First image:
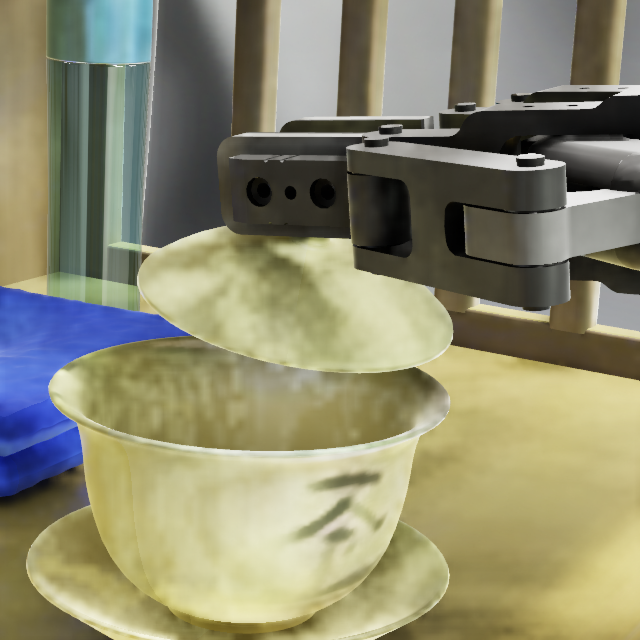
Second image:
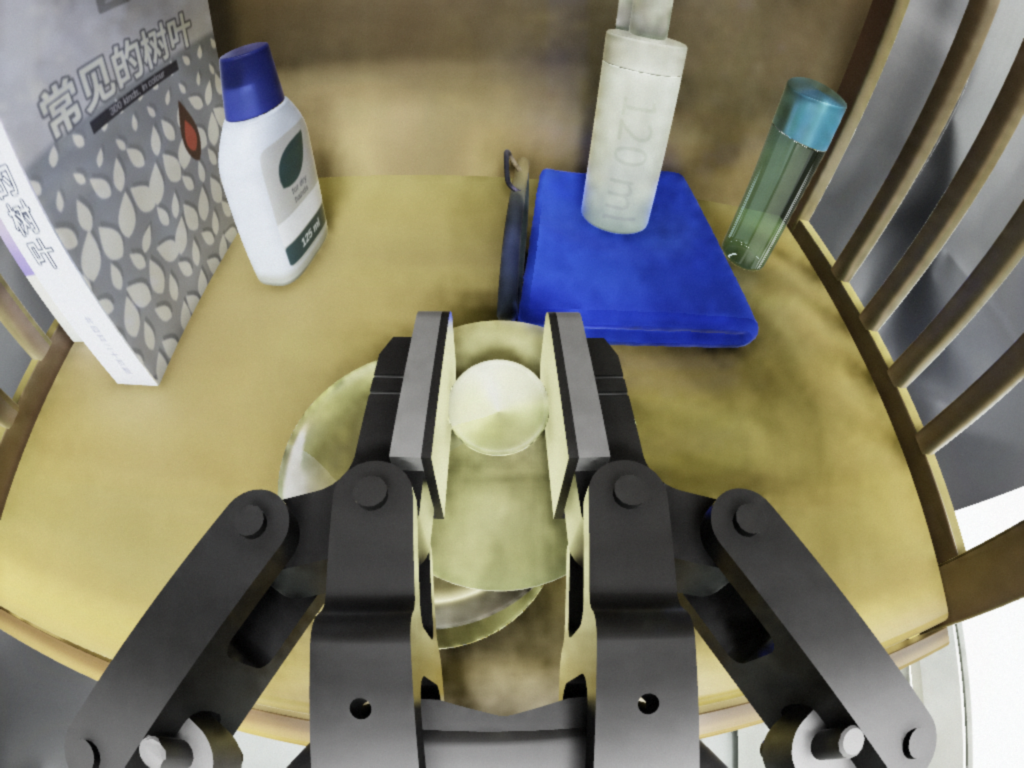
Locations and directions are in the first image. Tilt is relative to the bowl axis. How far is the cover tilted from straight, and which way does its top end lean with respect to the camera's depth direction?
9 degrees, top end toward the camera

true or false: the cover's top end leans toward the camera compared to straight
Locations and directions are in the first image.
true

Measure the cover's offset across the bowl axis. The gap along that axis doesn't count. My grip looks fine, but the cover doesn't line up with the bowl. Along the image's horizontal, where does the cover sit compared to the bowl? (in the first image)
To the right of it.

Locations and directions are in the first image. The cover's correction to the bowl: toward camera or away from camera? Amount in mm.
Toward camera, 19.2 mm.

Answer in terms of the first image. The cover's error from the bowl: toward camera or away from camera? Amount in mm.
Away from camera, 19.2 mm.

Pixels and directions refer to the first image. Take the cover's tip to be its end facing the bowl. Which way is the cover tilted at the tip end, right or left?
Left

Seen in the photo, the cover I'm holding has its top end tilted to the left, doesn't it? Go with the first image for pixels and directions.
No

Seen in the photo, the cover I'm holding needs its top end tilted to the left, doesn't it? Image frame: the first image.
Yes
